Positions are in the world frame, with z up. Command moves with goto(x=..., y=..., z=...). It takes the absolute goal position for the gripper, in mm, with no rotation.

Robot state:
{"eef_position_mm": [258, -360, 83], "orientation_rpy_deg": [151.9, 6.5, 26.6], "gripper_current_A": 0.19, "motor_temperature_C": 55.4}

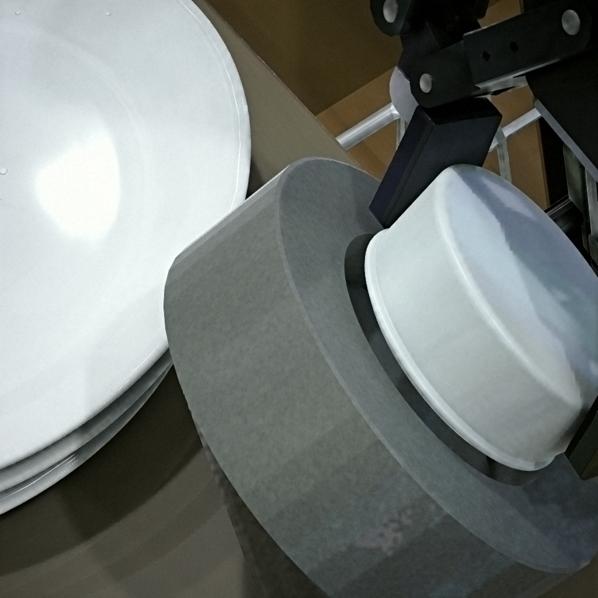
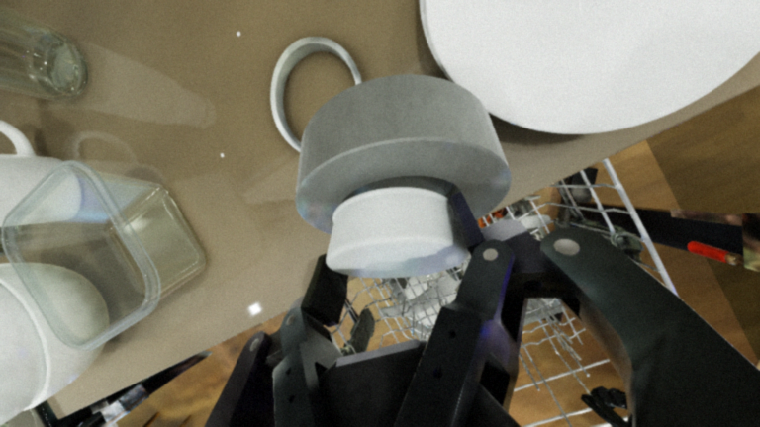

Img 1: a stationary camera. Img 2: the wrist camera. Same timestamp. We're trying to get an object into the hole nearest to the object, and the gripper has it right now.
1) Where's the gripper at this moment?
[258, -360, 83]

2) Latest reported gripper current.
0.19 A
